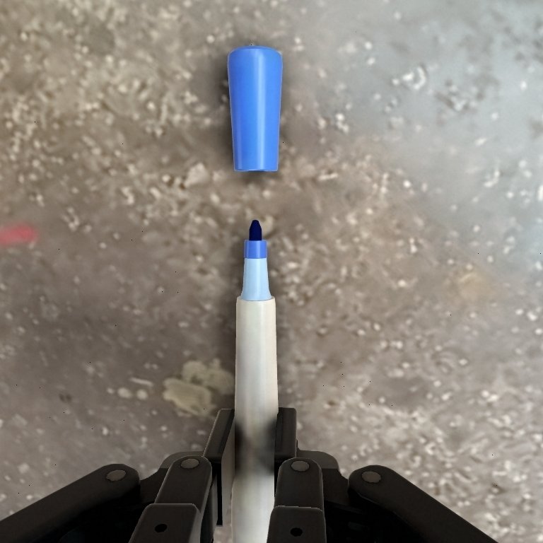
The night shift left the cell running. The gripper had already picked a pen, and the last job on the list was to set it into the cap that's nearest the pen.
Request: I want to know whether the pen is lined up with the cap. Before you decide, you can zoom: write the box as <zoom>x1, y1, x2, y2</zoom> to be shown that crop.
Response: <zoom>170, 130, 340, 300</zoom>
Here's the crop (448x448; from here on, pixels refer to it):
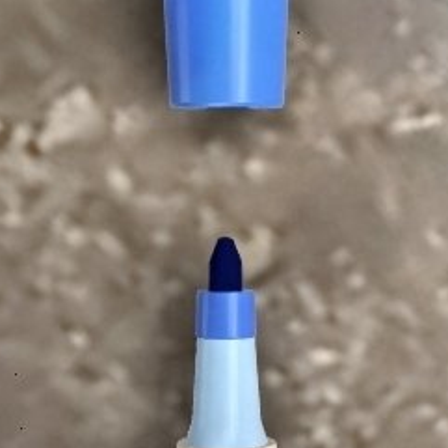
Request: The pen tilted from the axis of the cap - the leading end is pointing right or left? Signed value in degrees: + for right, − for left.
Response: 0
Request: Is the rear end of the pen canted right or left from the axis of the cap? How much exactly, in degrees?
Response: 0 degrees
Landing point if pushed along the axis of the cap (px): (224, 107)
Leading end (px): (225, 236)
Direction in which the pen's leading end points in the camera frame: [0.00, -0.99, -0.13]
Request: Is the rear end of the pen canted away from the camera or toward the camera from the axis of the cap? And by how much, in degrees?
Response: 5 degrees toward
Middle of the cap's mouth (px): (226, 107)
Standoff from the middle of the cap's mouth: 16 mm
